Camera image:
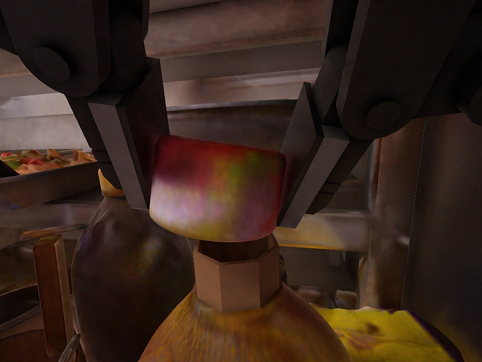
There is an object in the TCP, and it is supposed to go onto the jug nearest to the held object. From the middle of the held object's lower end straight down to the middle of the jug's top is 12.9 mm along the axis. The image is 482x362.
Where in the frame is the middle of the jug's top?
(235, 240)
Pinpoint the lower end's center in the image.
(214, 218)
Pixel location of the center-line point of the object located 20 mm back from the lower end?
(224, 150)
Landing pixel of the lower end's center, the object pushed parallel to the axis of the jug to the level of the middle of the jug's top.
(217, 258)
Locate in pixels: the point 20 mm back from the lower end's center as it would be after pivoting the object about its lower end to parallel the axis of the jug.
(208, 150)
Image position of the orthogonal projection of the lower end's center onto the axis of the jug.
(233, 205)
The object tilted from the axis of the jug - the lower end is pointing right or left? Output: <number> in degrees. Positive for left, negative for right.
12
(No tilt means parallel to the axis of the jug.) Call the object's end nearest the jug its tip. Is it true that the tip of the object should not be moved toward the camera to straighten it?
Yes
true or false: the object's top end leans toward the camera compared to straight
false
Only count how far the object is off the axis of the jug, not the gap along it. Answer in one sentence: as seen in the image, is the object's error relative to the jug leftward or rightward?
Its error is leftward.
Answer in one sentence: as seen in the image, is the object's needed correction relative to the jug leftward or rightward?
Its needed correction is rightward.
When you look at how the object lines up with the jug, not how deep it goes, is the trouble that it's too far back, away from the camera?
No
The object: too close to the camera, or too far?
Too close
